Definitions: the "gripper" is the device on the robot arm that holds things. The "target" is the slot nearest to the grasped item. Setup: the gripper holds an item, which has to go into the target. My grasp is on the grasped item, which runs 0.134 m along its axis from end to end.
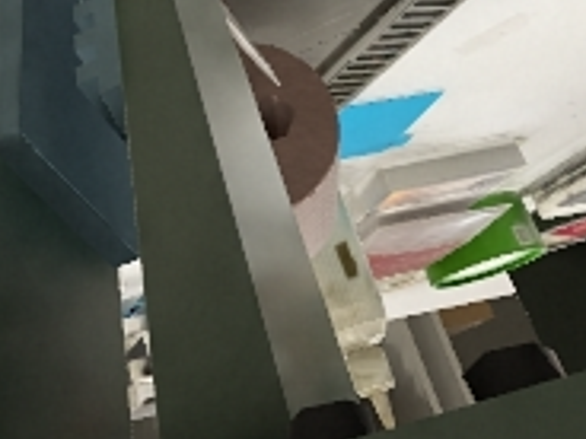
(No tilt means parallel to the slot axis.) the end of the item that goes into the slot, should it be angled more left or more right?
left

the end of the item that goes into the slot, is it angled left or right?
right
